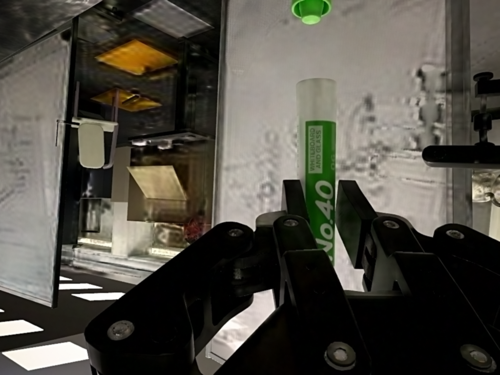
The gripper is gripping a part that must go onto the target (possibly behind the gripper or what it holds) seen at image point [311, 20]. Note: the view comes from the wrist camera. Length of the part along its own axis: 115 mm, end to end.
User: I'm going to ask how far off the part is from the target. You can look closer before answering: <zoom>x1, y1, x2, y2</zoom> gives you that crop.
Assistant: <zoom>210, 0, 420, 210</zoom>
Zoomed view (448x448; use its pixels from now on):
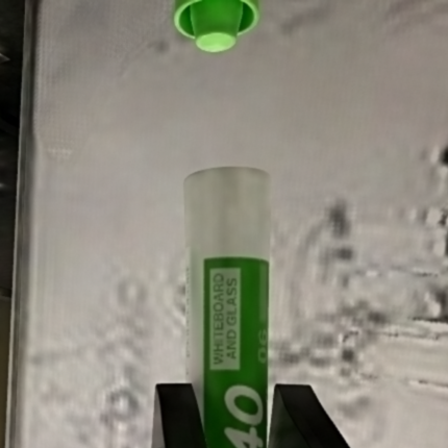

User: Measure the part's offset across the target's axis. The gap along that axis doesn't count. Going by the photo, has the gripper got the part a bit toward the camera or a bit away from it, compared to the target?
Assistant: A bit toward the camera, 5.2 mm.

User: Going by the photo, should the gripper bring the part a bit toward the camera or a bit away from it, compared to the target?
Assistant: A bit away from the camera, 5.2 mm.

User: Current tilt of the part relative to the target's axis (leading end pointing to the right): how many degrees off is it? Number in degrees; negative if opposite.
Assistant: -1

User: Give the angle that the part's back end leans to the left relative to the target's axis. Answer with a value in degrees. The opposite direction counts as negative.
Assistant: -1

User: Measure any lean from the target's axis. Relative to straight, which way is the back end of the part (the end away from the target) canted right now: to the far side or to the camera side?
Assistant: Far side

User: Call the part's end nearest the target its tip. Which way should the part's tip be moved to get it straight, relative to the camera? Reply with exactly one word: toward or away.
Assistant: away

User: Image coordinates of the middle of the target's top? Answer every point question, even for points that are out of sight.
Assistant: [215, 42]

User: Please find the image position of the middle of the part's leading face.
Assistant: [227, 178]

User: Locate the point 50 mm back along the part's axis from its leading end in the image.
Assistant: [226, 415]

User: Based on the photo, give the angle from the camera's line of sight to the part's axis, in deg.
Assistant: 74 degrees

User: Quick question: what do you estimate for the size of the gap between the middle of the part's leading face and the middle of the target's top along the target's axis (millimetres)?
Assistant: 32.6 mm

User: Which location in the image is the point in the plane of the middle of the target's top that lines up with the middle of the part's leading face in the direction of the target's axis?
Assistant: [230, 29]

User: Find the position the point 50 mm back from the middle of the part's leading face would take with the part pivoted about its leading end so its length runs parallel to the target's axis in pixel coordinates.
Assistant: [222, 414]
